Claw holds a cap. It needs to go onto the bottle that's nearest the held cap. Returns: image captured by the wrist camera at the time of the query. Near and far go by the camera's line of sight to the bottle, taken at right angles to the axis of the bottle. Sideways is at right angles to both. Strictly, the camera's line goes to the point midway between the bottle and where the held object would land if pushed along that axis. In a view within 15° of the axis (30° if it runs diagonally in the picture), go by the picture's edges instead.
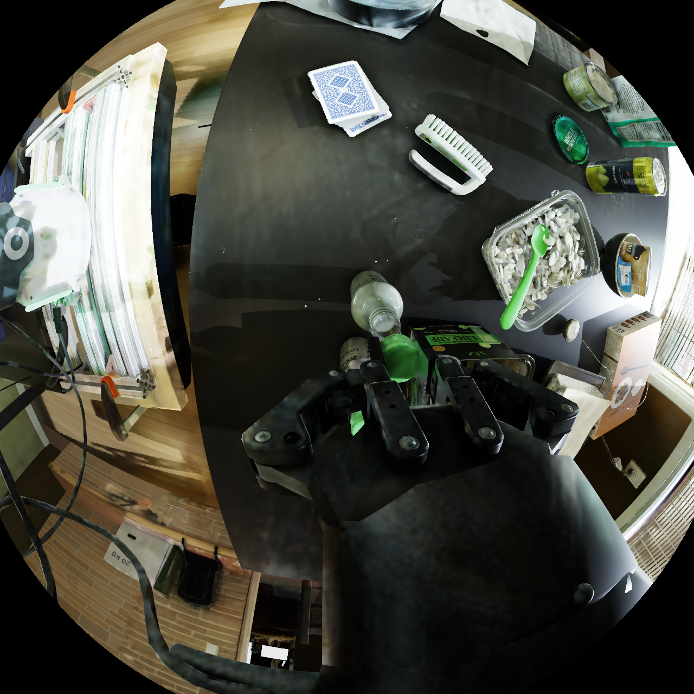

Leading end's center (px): x=395, y=351
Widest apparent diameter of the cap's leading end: 39 px
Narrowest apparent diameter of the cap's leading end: 35 px
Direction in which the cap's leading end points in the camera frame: [-0.01, -0.41, 0.91]
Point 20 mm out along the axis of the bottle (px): x=392, y=344
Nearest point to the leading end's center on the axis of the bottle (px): x=394, y=348
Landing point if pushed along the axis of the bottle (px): x=389, y=336
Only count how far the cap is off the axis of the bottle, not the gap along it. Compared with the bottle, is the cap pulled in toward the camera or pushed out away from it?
Pushed out
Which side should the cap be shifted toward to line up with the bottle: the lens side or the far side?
the lens side
